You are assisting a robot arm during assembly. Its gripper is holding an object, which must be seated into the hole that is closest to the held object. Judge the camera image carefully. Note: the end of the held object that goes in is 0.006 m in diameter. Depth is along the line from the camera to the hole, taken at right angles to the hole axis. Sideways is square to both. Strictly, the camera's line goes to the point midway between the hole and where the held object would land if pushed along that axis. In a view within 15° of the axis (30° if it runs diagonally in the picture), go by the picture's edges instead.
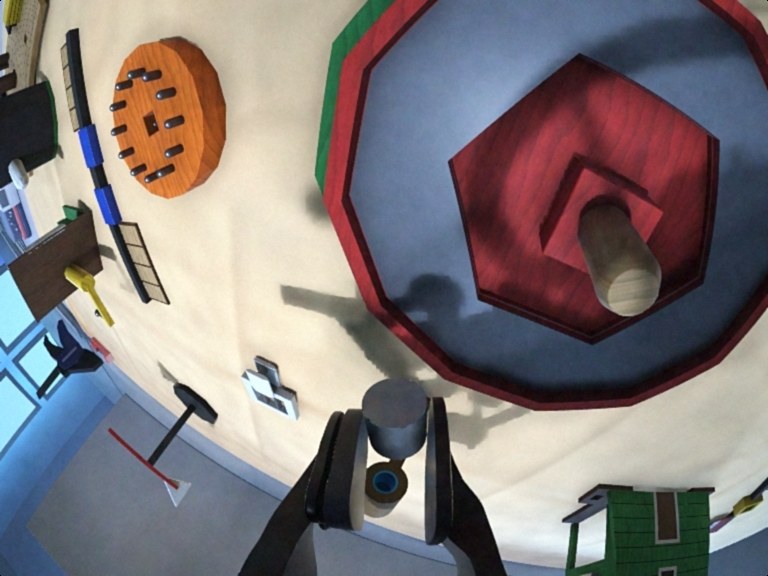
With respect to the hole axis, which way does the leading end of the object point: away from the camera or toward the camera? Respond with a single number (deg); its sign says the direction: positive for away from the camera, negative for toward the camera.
-0.8
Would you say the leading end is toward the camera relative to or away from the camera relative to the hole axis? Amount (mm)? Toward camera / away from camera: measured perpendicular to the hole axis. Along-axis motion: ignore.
away, 2 mm
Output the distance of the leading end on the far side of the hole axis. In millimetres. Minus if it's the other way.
2
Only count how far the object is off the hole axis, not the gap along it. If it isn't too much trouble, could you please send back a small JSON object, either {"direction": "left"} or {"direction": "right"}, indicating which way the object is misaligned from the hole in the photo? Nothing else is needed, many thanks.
{"direction": "right"}
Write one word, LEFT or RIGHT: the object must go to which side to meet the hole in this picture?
LEFT
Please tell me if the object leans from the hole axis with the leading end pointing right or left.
right
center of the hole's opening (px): (385, 482)
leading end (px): (400, 457)
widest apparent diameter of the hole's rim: 21 px
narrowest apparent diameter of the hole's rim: 19 px
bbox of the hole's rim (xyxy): [374, 472, 395, 491]
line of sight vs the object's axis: 27.5 degrees
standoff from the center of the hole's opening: 29 mm
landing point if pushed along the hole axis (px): (389, 478)
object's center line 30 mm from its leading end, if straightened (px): (416, 424)
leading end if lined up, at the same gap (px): (395, 461)
